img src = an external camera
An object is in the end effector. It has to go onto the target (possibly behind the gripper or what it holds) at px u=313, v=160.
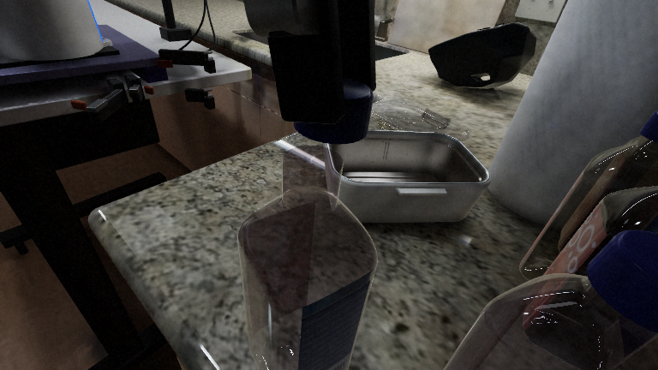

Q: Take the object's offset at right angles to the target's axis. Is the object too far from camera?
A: Yes

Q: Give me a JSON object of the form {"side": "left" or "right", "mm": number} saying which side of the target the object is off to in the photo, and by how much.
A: {"side": "right", "mm": 6.0}

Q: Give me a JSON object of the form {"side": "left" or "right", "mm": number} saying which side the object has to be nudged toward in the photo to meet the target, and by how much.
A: {"side": "left", "mm": 6.0}

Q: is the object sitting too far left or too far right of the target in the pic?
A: too far right
